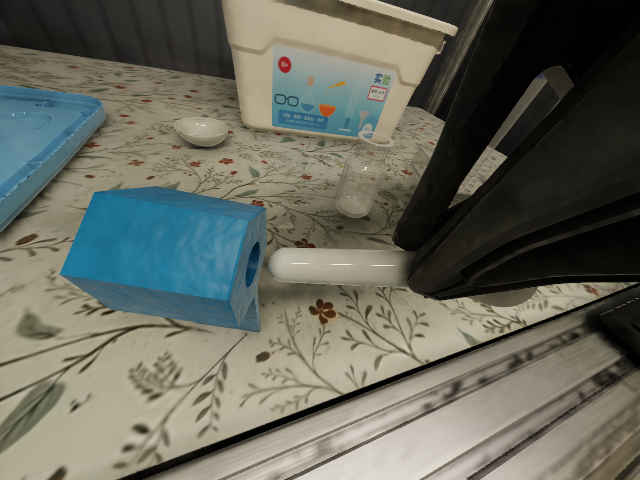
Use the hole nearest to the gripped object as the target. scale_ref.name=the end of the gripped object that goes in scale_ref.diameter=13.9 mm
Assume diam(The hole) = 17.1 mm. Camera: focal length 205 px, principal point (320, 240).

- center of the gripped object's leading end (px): (268, 264)
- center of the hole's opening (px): (253, 264)
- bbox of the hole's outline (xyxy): [245, 241, 259, 287]
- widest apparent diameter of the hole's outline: 47 px
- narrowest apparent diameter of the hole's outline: 10 px
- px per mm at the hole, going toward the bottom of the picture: 2.7
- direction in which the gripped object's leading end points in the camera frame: [-1.00, -0.04, -0.03]
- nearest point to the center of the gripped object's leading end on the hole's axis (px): (267, 266)
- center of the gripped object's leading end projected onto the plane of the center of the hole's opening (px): (255, 261)
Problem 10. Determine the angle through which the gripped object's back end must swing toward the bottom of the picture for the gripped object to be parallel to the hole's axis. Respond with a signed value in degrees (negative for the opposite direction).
8
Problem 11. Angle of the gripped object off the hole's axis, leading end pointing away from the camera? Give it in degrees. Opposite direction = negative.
4
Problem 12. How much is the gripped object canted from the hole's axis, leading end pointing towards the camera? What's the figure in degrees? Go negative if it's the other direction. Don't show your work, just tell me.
-4
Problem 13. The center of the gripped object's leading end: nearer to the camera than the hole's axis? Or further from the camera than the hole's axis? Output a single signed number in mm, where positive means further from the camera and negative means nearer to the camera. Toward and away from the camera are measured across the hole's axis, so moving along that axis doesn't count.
2.1
